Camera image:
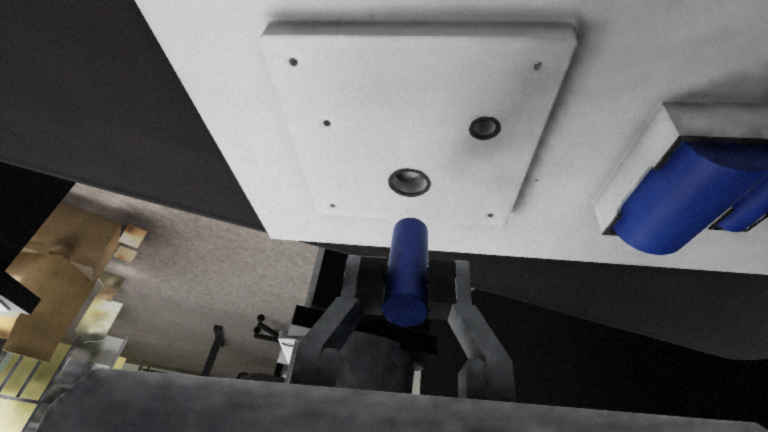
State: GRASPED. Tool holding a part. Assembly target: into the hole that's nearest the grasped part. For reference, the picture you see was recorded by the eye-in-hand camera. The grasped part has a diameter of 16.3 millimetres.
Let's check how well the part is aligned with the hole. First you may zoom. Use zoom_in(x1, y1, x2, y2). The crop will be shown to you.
zoom_in(260, 130, 550, 420)
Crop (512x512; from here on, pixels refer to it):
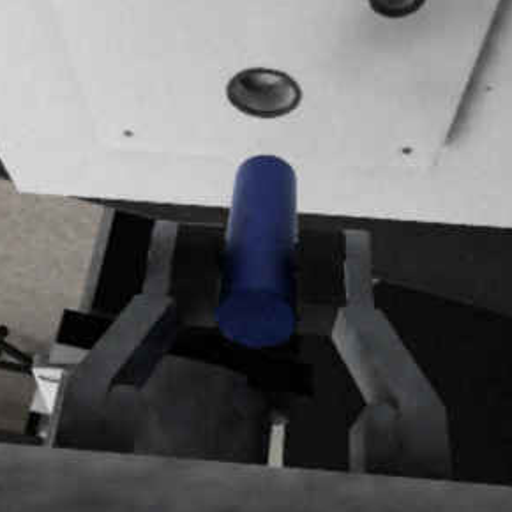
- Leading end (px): (265, 179)
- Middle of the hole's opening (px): (263, 94)
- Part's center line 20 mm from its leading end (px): (262, 226)
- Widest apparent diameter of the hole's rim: 61 px
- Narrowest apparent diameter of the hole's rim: 40 px
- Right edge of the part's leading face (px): (296, 182)
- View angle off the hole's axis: 49 degrees
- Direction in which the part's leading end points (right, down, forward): [0.10, -0.52, 0.85]
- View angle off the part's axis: 34 degrees
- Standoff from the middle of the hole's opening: 30.7 mm
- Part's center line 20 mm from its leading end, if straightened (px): (259, 247)
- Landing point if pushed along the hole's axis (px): (273, 92)
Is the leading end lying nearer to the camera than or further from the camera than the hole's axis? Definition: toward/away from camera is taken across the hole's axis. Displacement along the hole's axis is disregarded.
Nearer
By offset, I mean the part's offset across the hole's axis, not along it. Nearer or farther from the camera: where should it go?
farther
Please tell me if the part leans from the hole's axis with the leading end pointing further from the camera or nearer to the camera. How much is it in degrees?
Further, 23 degrees
